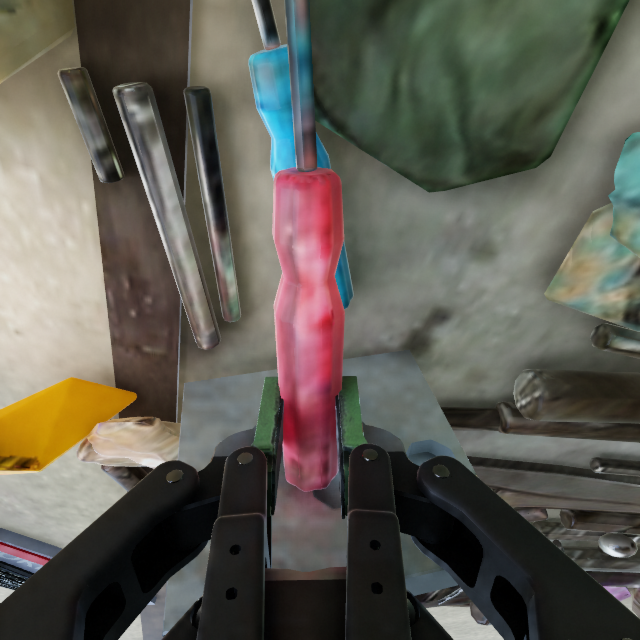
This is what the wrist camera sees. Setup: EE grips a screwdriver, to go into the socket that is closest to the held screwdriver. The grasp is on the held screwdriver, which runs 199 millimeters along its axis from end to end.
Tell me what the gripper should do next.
Swing the screwdriver's rear end 8° toward the camera, pivoting on its leading end. Shift the screwdriver 12 mm right. Then guide it straight in.
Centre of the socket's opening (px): (337, 480)
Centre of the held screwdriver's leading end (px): (311, 471)
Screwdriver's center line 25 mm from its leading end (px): (309, 429)
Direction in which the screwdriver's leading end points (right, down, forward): [0.01, 0.86, 0.51]
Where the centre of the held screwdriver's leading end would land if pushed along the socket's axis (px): (311, 480)
